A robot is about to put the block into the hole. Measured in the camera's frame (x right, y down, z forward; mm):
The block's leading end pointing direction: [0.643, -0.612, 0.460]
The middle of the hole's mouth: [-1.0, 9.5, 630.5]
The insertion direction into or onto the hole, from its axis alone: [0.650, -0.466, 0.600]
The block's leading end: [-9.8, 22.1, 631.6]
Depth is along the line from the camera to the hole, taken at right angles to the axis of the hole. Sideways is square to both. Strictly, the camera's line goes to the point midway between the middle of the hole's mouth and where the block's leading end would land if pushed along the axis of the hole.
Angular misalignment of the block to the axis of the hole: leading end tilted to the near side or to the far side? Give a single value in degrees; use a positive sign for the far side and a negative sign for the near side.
-9

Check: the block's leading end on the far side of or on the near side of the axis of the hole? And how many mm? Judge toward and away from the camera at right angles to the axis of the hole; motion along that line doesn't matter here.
far side, 9.6 mm

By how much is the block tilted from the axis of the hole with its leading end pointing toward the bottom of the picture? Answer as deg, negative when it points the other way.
-7

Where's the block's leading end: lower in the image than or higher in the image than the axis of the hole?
lower
